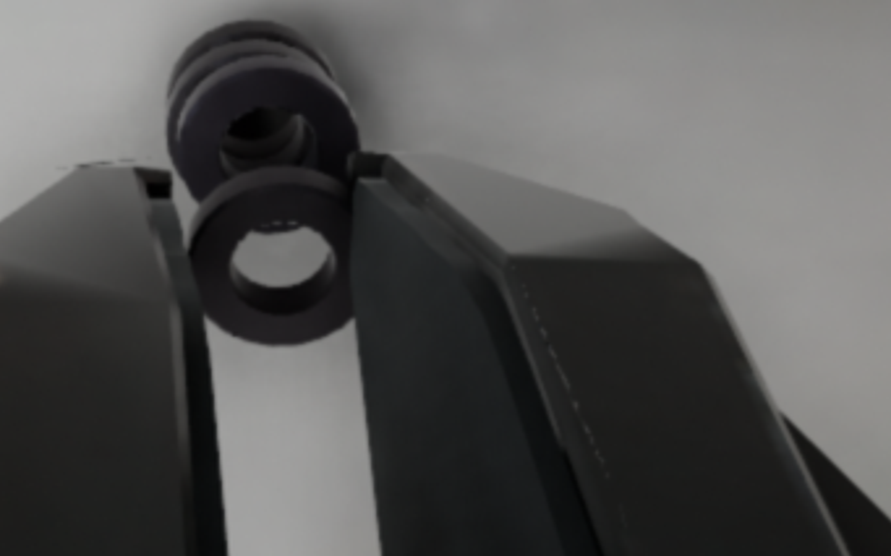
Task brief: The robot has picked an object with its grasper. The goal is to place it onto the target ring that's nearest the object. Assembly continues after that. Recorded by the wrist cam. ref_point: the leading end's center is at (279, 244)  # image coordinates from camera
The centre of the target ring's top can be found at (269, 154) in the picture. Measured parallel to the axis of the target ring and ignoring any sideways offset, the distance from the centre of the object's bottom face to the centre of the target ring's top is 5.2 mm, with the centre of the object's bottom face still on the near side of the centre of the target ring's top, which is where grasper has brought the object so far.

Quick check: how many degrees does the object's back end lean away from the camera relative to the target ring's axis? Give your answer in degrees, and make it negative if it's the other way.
5.3
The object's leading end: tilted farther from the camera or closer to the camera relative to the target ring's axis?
closer
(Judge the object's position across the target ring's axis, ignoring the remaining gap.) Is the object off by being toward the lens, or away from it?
Away from the lens, 2.5 mm.
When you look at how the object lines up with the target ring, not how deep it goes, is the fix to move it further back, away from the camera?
No
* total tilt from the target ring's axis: 5.3 deg
